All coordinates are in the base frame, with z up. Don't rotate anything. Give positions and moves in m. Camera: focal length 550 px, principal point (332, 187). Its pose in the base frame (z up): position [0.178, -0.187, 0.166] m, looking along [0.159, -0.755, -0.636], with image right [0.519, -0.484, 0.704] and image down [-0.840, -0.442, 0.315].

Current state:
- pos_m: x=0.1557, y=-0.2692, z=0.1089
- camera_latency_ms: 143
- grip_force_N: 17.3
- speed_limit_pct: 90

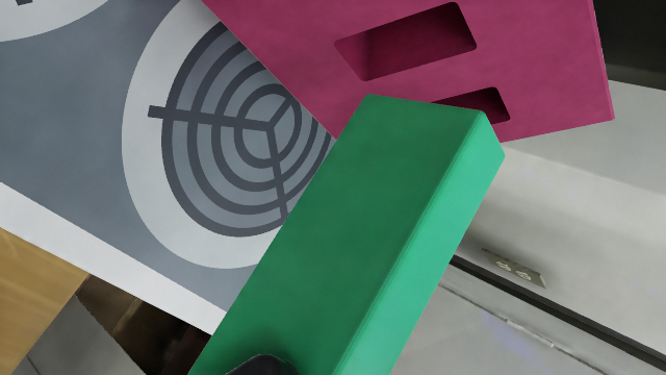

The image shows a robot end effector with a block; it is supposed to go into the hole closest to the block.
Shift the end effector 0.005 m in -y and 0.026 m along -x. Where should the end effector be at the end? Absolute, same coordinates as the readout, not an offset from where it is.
x=0.1297, y=-0.2742, z=0.1089
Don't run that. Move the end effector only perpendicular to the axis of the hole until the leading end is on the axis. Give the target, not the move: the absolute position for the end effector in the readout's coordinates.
x=0.1517, y=-0.2710, z=0.1023
